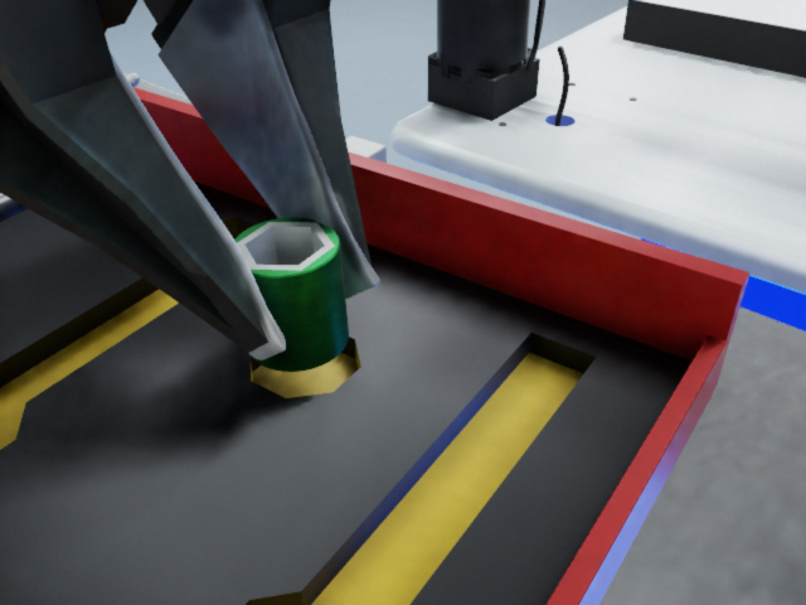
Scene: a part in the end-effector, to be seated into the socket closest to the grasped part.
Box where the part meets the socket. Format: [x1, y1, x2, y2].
[190, 170, 470, 450]
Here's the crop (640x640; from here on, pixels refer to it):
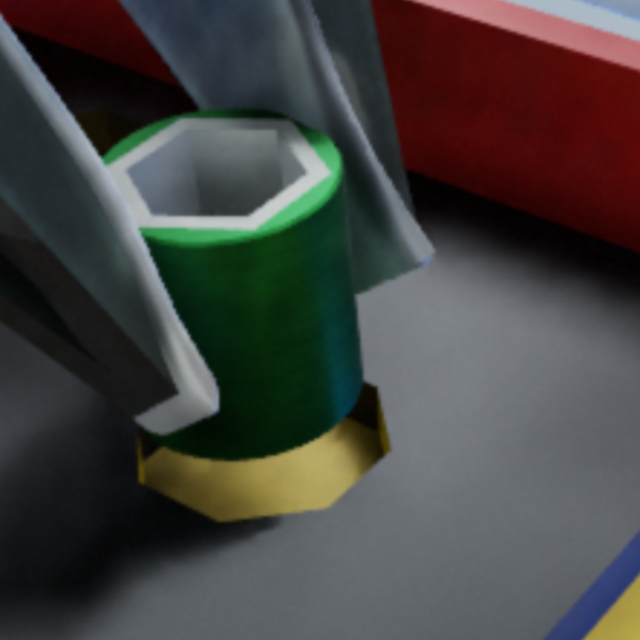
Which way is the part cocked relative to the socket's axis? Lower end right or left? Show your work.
Lower end at [247, 385]
20 mm back along its center line: [221, 209]
If it were straight, that would be at [228, 207]
The difference has a component of 6.7 px left
At about 11.46 px/mm, that's 6.7 / 11.46 = 0.6 mm
Its top leans asin(0.6 / 20) = 2° that way, so its lower end points right
So: right
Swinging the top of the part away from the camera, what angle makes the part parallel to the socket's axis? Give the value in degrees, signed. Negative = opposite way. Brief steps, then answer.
If it were straight, the part would be seen about 52° from end-on
It's seen about 52° from end-on
Its top leans 52 - 52 = 0°
So: 0
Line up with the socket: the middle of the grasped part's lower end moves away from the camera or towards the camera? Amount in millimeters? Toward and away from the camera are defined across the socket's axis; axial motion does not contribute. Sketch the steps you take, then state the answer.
Lower end at [247, 385], socket at [262, 432]
Gap along the axis ≈ 8.1 mm
Pushed straight in, it lands at [254, 451]
Its miss has a component of 17.3 px towards the camera
Scale that way ≈ 6.56 px/mm
Offset = 17.3 / 6.56 = 2.6 mm
So: away, 2.6 mm
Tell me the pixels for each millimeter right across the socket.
10.3
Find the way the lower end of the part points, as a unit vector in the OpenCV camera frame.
[0.03, 0.80, 0.60]
